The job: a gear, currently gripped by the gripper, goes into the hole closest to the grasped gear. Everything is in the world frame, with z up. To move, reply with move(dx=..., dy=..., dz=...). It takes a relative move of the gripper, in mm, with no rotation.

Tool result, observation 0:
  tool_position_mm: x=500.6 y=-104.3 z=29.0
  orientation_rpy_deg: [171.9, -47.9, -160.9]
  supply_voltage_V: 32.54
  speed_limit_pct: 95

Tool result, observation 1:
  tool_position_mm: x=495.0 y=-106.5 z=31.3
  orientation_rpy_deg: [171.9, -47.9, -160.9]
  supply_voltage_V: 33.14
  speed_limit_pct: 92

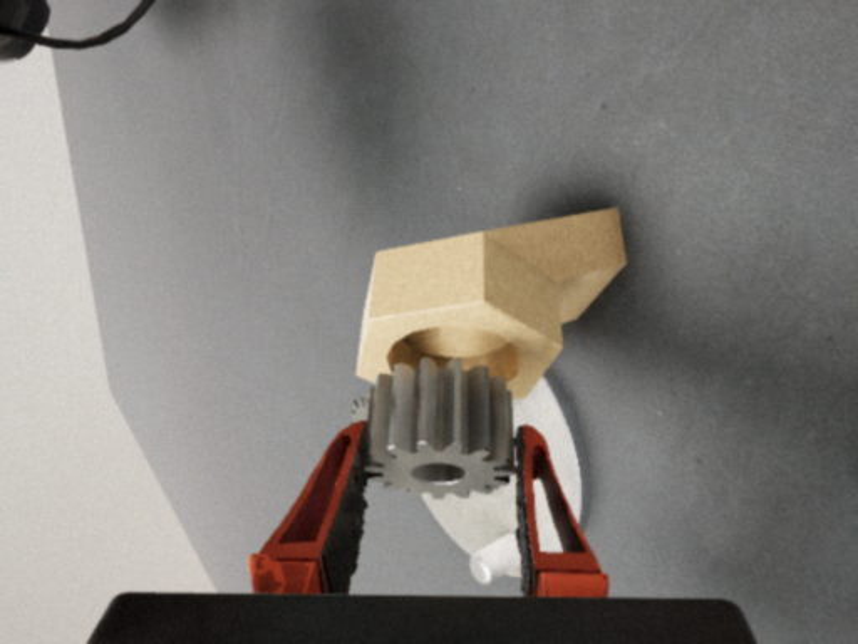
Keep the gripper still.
move(dx=0.0, dy=0.0, dz=0.0)
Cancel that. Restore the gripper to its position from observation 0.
move(dx=5.6, dy=2.2, dz=-2.3)
